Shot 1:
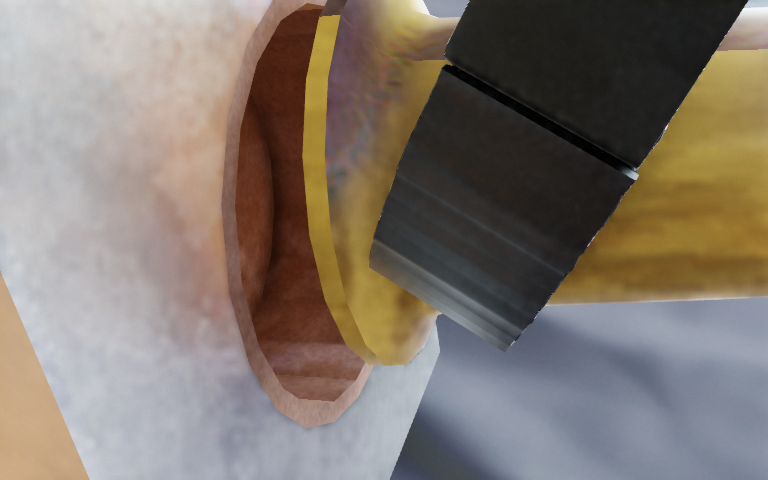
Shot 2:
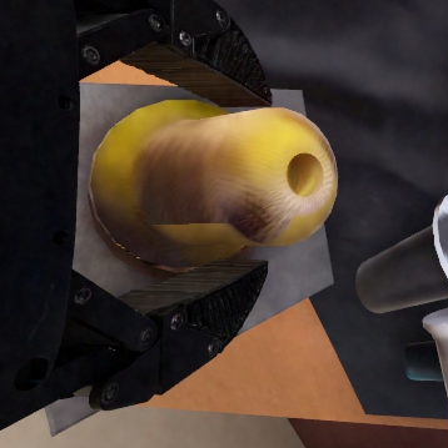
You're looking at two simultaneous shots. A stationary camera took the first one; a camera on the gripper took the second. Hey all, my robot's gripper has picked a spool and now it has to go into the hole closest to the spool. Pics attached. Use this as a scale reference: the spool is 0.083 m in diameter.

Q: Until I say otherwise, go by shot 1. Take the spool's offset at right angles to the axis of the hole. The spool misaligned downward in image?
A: No

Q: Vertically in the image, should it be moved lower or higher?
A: Lower

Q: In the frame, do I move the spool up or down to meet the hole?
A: down

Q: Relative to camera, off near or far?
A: Far

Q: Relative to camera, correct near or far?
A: Near
